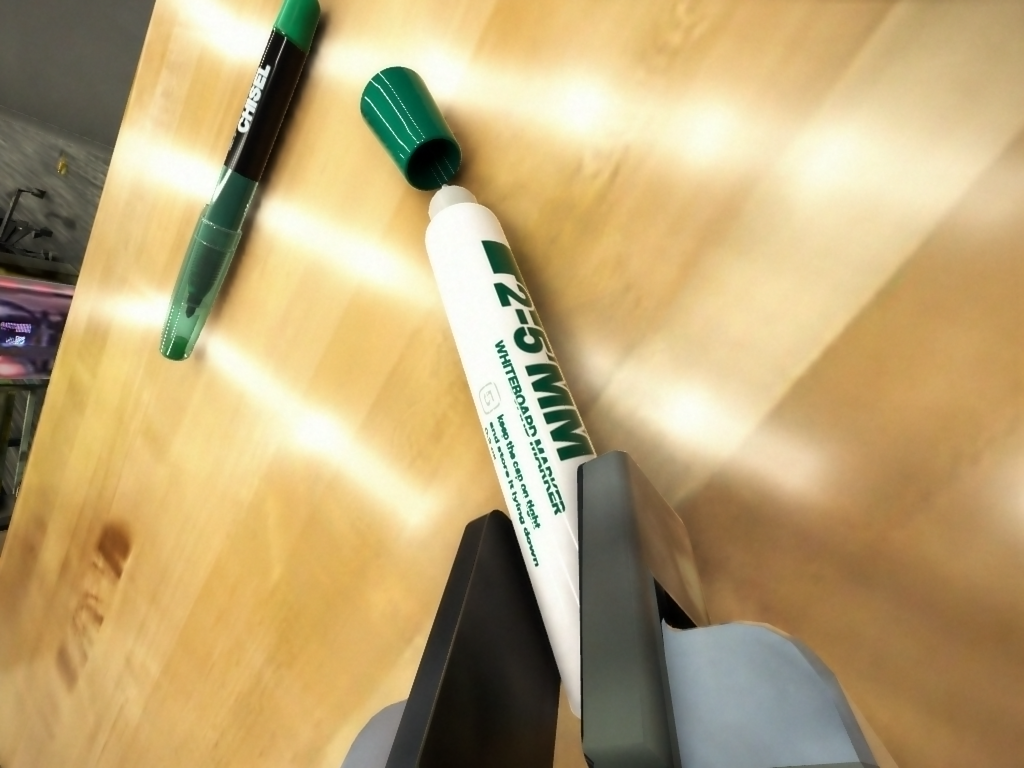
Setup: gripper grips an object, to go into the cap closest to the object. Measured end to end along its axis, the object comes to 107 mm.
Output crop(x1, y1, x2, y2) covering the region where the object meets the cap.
crop(330, 90, 560, 320)
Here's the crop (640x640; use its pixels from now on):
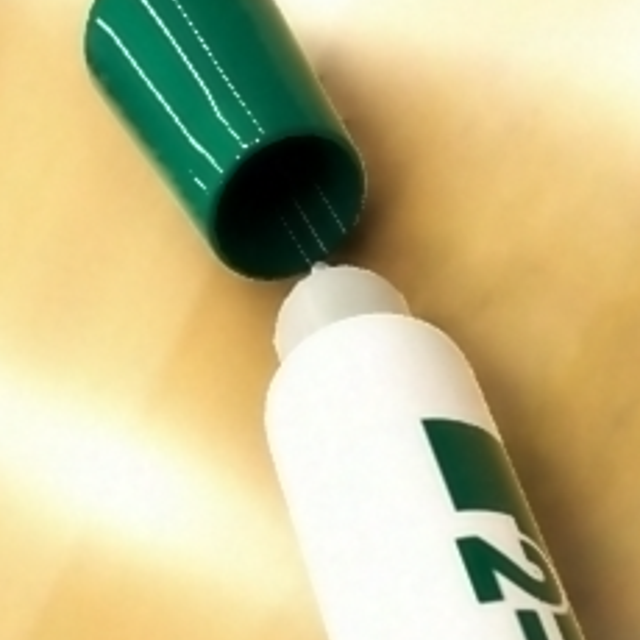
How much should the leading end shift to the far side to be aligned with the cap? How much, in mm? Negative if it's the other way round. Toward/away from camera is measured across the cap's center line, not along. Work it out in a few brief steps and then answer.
Leading end at [319, 266], cap at [289, 209]
Gap along the axis ≈ 4.1 mm
Pushed straight in, it lands at [298, 233]
Its miss has a component of 24.7 px to the far side
Scale that way ≈ 8.85 px/mm
Offset = 24.7 / 8.85 = 2.8 mm
Answer: -2.8
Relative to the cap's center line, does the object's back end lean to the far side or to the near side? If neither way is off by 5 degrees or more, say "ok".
Near side
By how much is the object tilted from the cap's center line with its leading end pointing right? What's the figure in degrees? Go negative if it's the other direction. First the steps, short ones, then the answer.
Leading end at [319, 266]
30 mm back along its center line: [416, 532]
If it were straight, that would be at [486, 530]
The difference has a component of 58.9 px left
At about 12.64 px/mm, that's 58.9 / 12.64 = 4.7 mm
Its back end leans asin(4.7 / 30) = 9° that way, so its leading end points right
Answer: +9
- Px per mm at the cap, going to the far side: 9.1
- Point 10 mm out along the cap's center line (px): [342, 293]
